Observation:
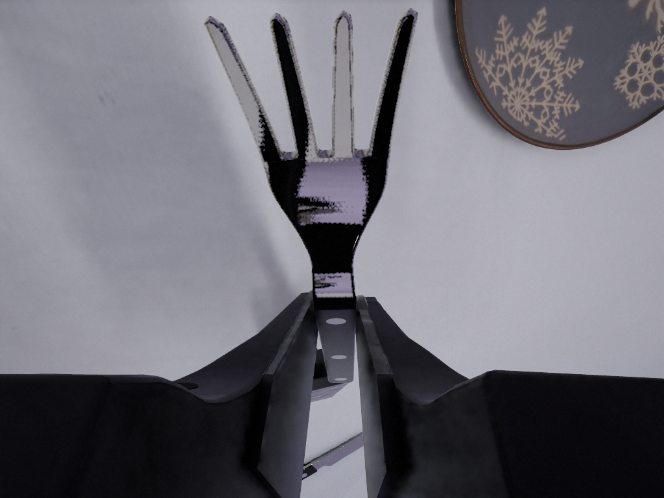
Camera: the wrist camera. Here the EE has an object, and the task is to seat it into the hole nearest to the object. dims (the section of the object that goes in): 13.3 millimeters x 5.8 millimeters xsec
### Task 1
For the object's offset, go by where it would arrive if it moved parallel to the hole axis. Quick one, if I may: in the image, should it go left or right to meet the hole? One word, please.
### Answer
left

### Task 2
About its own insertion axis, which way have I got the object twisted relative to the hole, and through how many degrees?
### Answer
Clockwise, through 14 degrees.

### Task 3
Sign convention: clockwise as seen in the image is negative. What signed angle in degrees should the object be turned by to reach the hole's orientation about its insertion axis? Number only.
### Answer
14

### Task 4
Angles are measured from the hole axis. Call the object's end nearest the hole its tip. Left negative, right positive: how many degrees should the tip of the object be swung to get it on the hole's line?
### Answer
-12°

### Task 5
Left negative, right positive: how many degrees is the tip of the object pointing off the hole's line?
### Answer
12°

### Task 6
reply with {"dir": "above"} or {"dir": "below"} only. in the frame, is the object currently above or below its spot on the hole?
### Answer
{"dir": "below"}

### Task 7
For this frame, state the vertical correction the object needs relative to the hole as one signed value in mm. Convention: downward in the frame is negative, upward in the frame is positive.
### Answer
+5.4 mm

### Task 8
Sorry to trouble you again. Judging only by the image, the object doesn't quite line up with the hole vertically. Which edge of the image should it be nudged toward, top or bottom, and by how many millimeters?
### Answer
Top, 5.4 mm
